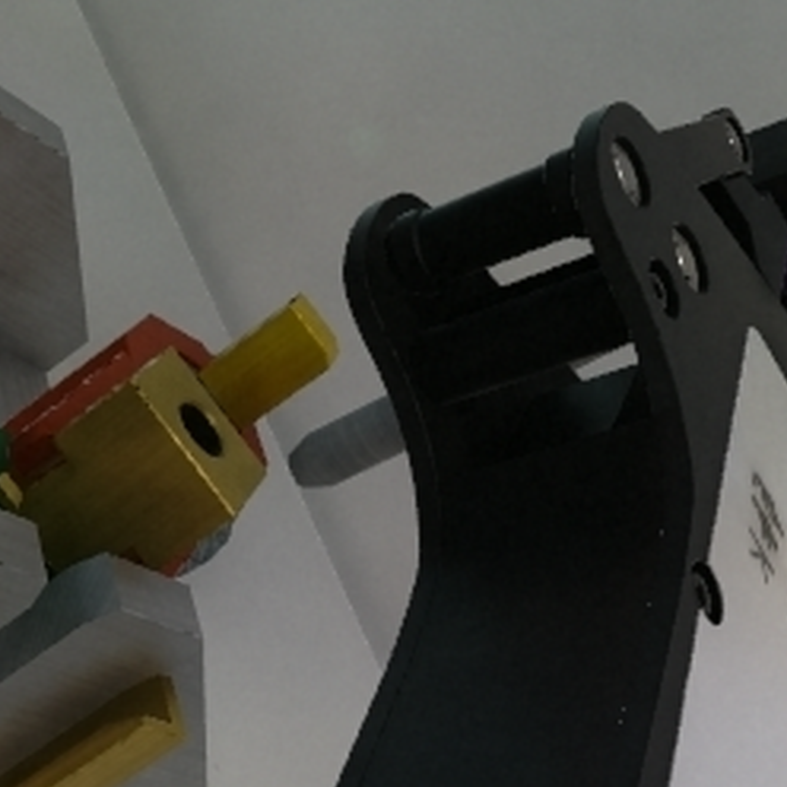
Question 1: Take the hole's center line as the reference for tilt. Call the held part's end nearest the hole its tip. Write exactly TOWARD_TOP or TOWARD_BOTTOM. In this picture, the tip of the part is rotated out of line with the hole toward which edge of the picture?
TOWARD_TOP
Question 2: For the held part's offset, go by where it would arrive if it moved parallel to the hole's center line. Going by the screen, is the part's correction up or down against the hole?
The correction is up on the screen.
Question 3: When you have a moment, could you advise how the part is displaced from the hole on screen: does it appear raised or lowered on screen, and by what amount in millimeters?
Lowered, 13 mm
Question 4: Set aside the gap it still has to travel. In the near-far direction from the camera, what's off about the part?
It's too near the camera.
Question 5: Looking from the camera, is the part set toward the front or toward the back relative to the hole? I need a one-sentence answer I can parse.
It is set toward the front.
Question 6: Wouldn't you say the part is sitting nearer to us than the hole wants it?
Yes
